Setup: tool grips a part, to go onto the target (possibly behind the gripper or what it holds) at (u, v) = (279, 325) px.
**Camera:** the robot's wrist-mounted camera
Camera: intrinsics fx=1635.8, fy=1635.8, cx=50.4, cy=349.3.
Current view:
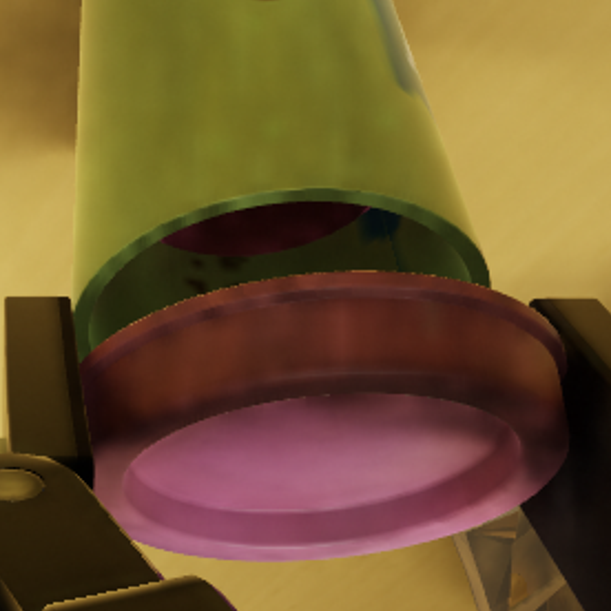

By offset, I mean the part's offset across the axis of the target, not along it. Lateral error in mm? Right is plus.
2.0 mm
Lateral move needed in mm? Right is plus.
-2.0 mm
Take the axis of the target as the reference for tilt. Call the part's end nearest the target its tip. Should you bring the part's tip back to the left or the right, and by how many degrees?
The left, 2°
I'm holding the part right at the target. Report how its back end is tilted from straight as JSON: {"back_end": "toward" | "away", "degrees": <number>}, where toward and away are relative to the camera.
{"back_end": "away", "degrees": 8}
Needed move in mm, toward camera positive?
-6.5 mm
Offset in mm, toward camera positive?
6.5 mm
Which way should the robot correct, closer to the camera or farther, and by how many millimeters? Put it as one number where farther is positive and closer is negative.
+6.5 mm
